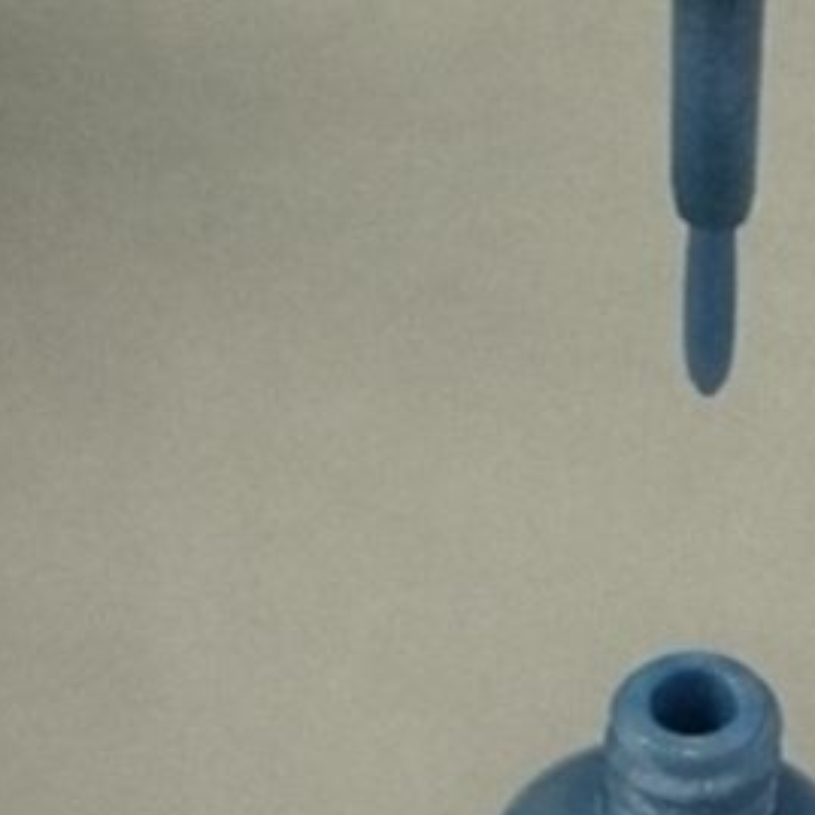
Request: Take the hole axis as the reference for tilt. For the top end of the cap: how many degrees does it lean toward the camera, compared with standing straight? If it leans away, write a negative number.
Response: +4°
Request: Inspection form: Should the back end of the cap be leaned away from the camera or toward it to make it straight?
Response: The back end should be leaned 4° away from the camera.
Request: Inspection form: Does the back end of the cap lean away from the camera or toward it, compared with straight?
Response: The back end leans 4° toward the camera.
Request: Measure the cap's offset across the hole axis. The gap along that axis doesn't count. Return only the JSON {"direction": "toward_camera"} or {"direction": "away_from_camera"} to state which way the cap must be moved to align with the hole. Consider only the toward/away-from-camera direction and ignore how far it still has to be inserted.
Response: {"direction": "away_from_camera"}
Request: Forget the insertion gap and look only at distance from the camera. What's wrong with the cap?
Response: Too close to the camera.
